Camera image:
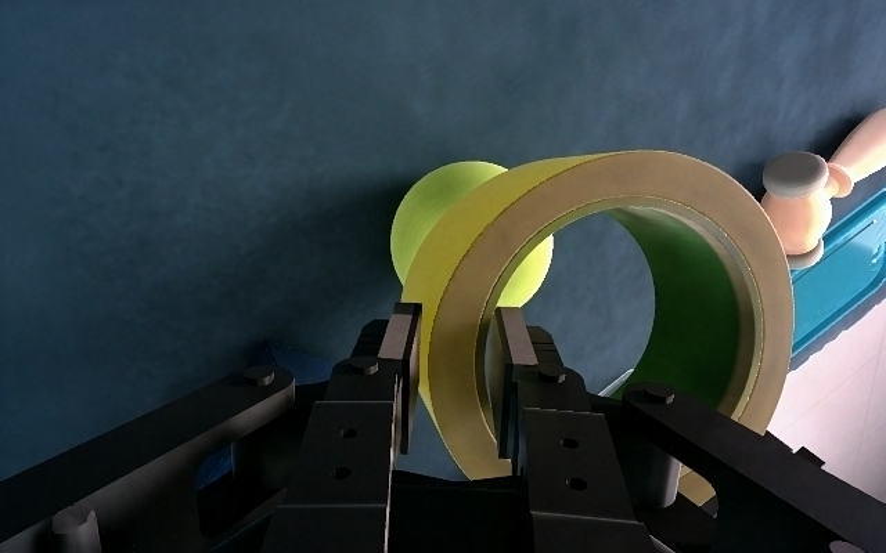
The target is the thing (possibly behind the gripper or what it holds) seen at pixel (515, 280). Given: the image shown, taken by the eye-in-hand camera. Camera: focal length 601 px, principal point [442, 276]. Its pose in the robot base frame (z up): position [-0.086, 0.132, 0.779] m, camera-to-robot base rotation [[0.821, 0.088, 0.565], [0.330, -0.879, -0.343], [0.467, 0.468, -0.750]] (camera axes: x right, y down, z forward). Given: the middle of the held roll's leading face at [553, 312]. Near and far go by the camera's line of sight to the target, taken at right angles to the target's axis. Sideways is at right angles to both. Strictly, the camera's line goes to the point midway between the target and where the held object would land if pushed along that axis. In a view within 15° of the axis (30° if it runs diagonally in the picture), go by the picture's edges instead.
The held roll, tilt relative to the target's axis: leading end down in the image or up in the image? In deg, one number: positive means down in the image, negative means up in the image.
5
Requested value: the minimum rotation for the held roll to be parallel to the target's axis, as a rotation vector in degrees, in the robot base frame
[16, 22, 0]
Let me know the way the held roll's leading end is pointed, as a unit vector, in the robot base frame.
[0.36, -0.27, -0.89]
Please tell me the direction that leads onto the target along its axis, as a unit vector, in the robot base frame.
[0.00, 0.00, -1.00]
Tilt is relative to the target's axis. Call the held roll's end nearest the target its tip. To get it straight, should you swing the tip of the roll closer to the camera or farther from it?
closer
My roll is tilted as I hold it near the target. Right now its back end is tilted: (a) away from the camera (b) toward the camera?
b
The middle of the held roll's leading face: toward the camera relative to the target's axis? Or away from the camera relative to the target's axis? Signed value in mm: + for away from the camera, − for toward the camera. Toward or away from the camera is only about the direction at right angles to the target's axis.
0.4
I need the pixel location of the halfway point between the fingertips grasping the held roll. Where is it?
[456, 350]
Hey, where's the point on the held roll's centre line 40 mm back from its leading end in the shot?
[609, 342]
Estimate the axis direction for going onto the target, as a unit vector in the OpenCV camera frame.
[-0.47, -0.47, 0.75]
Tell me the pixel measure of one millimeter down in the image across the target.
2.7
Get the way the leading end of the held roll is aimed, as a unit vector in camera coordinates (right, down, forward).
[-0.21, -0.15, 0.97]
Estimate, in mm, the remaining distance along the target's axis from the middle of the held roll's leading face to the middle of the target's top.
22.5 mm
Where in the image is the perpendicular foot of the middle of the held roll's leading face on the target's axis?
[552, 312]
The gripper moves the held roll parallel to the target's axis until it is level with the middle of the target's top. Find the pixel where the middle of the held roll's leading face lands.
[516, 280]
